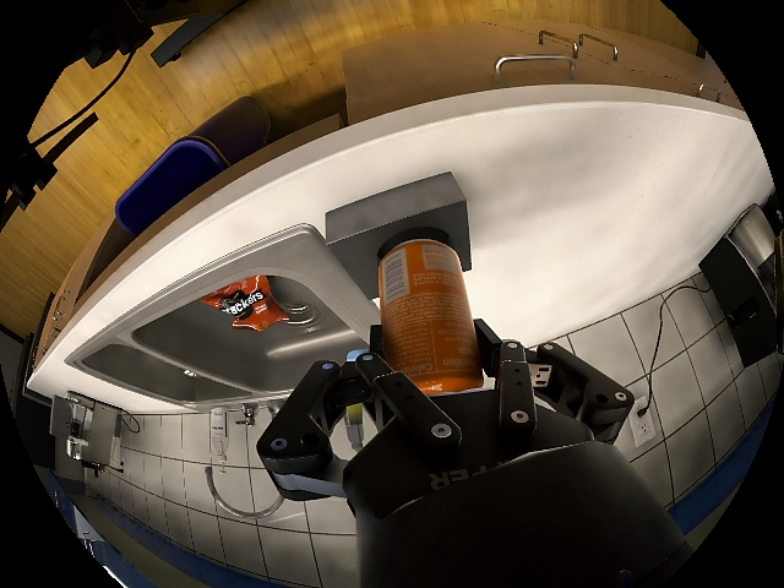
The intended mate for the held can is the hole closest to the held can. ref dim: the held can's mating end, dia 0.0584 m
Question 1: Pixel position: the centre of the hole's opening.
(415, 255)
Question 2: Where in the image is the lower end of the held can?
(418, 260)
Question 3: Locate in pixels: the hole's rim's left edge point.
(377, 266)
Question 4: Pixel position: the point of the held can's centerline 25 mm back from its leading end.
(422, 289)
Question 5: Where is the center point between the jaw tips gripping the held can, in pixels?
(426, 333)
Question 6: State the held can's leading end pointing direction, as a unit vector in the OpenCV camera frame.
[-0.06, -0.86, 0.51]
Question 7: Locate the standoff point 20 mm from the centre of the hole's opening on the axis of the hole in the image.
(422, 276)
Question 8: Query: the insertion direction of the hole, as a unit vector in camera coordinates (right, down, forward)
[-0.17, -0.84, 0.52]
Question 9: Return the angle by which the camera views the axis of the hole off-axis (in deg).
52.2°
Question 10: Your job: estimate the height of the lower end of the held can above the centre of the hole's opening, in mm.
5.4 mm
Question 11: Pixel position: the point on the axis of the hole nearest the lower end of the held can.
(417, 260)
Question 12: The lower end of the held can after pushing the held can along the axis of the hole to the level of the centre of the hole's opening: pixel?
(416, 254)
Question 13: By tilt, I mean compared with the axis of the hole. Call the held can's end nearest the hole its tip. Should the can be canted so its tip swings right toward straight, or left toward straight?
Left
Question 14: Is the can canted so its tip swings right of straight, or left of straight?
Right
